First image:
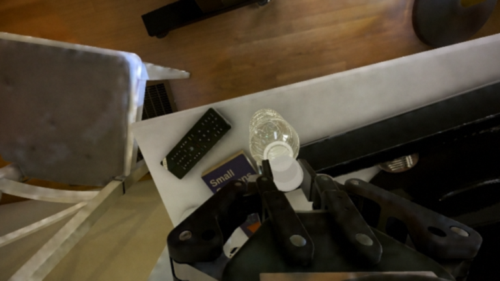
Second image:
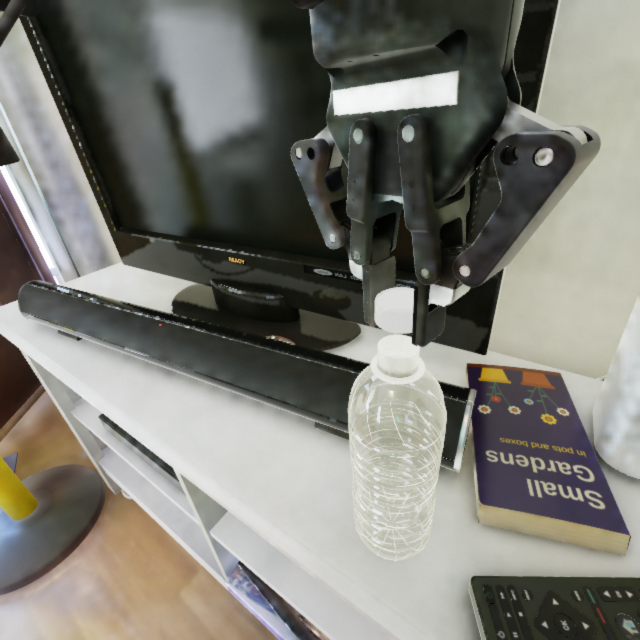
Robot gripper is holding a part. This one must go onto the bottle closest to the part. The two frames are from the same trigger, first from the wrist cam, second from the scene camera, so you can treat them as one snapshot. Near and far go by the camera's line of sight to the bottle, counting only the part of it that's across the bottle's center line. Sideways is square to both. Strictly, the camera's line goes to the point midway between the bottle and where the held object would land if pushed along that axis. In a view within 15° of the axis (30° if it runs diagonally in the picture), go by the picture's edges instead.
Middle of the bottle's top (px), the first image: [280, 160]
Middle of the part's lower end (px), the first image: [283, 170]
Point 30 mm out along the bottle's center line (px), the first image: [286, 174]
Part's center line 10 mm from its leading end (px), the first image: [285, 175]
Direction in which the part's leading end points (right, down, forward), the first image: [0.00, -0.28, 0.96]
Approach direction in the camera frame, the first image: [0.00, -0.29, 0.96]
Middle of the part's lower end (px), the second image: [400, 319]
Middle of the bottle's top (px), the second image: [398, 345]
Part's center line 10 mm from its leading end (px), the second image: [401, 303]
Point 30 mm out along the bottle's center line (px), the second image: [399, 300]
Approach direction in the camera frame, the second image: [0.08, 0.85, 0.51]
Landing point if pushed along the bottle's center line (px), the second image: [399, 343]
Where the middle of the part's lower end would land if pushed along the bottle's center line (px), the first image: [280, 162]

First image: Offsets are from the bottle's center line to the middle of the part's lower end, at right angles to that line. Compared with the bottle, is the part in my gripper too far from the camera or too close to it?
It's too far from the camera.

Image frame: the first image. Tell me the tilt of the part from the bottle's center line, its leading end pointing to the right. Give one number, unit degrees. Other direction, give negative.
0
